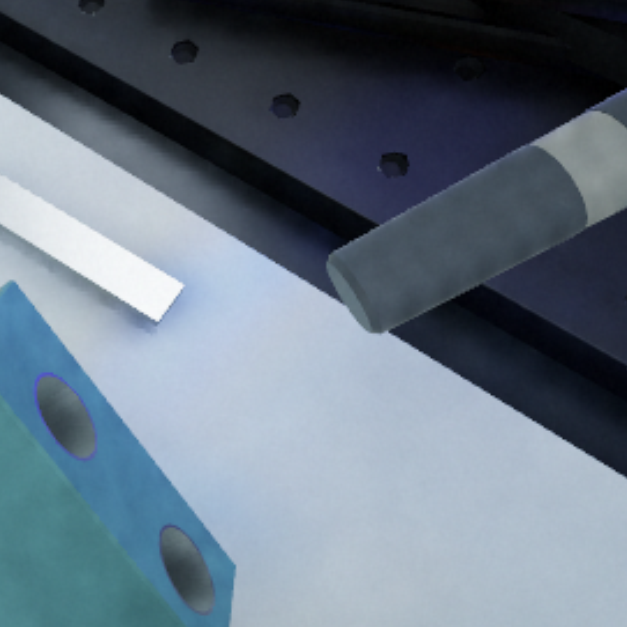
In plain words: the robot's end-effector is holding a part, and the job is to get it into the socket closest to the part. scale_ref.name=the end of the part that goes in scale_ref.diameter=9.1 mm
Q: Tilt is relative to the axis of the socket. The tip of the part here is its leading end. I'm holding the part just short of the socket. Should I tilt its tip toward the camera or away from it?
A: Away from the camera.
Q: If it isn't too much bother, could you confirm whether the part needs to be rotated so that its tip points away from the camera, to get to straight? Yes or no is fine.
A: Yes
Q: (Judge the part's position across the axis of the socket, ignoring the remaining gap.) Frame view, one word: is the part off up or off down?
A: down
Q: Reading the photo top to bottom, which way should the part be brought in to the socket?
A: Toward the top
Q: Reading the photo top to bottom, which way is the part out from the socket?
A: Toward the bottom
